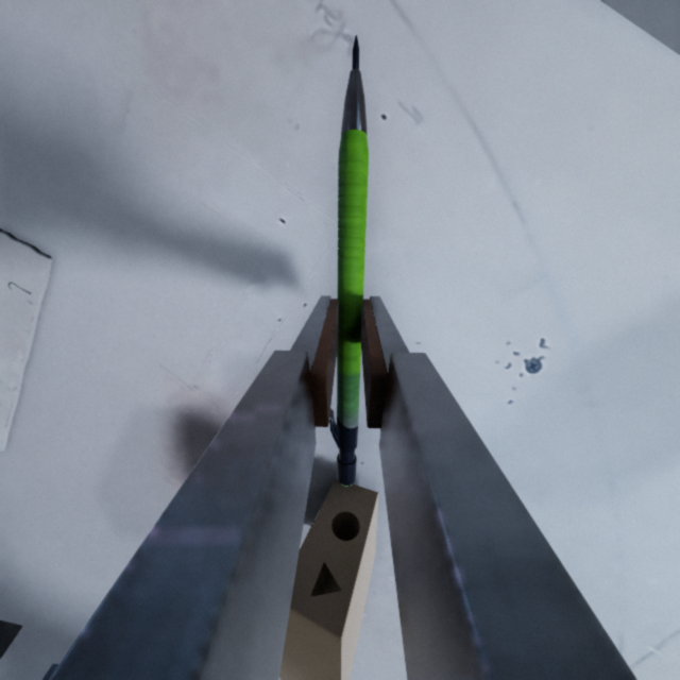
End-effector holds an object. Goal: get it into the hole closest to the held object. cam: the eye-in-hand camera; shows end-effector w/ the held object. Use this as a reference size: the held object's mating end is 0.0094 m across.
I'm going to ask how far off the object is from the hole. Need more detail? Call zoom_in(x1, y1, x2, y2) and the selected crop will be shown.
zoom_in(250, 390, 440, 580)
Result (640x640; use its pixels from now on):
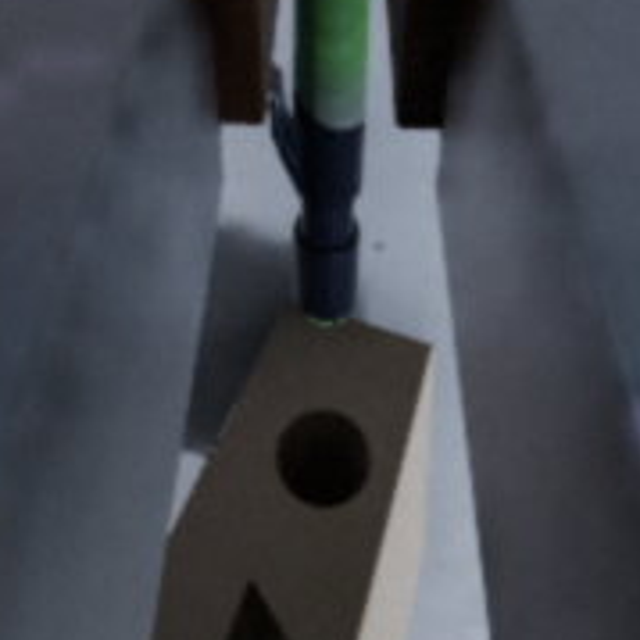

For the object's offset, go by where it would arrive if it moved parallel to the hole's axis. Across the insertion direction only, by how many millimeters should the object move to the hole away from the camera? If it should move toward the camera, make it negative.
-5.7 mm

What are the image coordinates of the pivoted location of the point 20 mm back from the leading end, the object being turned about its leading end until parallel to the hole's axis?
[327, 173]

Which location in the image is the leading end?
[325, 297]

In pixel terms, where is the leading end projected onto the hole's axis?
[325, 330]

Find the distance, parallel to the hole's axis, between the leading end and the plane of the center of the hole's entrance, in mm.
20.9 mm

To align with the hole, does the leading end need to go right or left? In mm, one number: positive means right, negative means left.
0.1

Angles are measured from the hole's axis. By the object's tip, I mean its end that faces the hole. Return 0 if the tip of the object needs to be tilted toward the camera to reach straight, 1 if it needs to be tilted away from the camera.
0

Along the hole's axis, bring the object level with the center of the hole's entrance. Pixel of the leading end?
[323, 416]

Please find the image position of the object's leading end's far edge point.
[325, 269]

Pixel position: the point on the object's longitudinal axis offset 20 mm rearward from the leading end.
[327, 183]

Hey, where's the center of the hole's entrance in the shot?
[323, 455]
